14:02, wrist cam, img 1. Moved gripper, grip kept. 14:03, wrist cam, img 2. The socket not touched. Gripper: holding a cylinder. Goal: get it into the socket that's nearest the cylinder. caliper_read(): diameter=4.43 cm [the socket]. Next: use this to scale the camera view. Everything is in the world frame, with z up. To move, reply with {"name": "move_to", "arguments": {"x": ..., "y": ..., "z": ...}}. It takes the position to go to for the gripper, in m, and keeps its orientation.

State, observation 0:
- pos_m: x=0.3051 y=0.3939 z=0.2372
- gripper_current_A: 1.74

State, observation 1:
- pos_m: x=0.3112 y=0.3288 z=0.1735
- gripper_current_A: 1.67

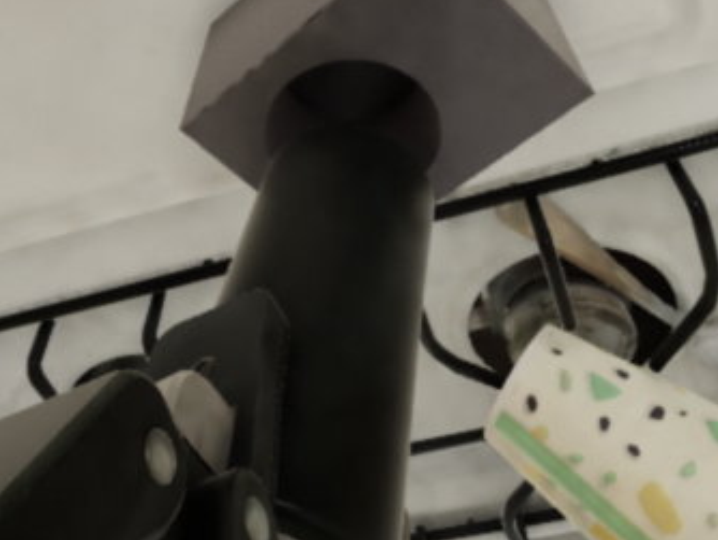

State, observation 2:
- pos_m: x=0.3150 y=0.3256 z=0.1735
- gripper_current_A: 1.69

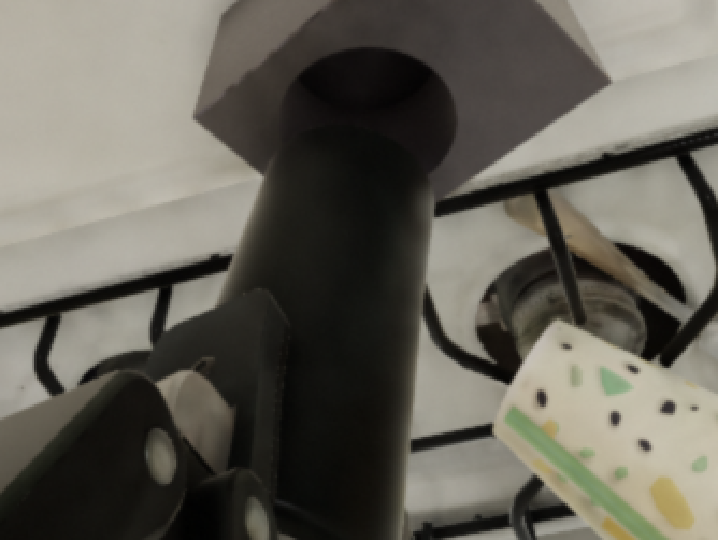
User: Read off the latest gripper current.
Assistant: 1.69 A
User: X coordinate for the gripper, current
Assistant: 0.3150
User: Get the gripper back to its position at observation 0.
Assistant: {"name": "move_to", "arguments": {"x": 0.3051, "y": 0.3939, "z": 0.2372}}
